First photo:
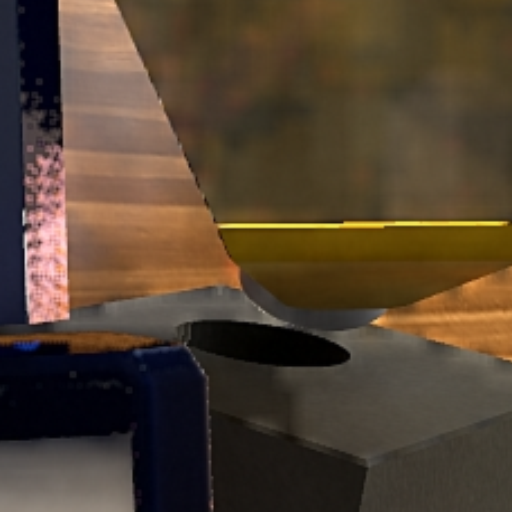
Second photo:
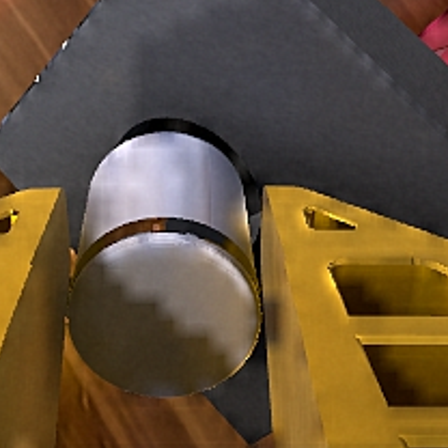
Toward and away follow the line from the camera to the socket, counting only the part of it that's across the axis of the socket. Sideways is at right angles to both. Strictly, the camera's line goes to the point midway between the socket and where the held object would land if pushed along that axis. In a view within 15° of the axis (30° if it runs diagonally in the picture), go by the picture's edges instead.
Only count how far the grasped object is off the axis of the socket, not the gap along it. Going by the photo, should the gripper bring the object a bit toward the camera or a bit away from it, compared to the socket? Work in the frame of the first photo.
A bit away from the camera, 0.9 mm.
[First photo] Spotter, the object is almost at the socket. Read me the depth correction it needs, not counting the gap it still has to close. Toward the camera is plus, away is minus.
-0.9 mm
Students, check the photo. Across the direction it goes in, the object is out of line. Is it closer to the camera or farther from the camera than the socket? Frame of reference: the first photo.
Closer
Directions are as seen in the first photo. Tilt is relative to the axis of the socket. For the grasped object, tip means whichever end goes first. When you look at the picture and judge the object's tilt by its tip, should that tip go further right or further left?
The tip should go further right.
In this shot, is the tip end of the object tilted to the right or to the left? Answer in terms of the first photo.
It's tilted to the left.
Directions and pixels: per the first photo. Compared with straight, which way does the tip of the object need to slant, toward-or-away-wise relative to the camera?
Toward the camera
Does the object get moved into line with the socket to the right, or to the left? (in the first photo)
left
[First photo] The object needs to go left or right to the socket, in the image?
Left
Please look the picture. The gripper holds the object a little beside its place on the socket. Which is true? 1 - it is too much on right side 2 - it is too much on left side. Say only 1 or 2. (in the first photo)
1
